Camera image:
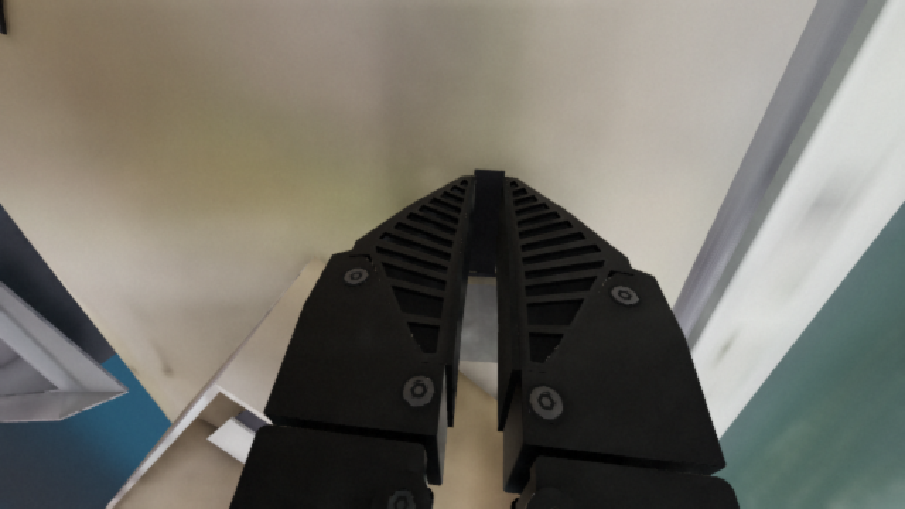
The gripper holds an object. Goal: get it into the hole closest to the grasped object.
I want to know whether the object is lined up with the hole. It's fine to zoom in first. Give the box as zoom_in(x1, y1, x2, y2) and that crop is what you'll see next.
zoom_in(420, 170, 570, 320)
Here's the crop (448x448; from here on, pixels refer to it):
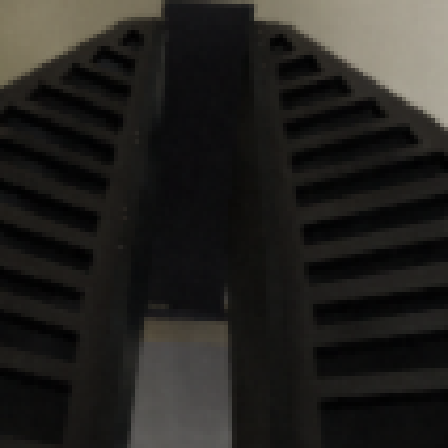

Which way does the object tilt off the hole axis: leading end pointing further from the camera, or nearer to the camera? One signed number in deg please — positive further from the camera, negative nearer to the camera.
-4

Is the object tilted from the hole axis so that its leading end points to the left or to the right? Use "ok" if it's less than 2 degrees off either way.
ok

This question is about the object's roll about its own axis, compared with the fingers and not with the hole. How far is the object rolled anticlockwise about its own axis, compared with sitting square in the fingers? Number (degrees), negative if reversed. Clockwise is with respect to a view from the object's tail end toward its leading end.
-9
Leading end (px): (185,306)
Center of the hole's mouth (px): (183,314)
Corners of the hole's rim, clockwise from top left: (141,306), (226,310), (227,321), (141,317)
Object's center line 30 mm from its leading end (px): (203,73)
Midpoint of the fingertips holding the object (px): (198,135)
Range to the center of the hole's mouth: 11.4 cm
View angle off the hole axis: 57 degrees
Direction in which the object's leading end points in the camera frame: [-0.02, 0.90, 0.43]
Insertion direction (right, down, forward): [-0.01, 0.87, 0.49]
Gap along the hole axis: 1.3 mm
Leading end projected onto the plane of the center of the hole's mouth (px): (185,315)
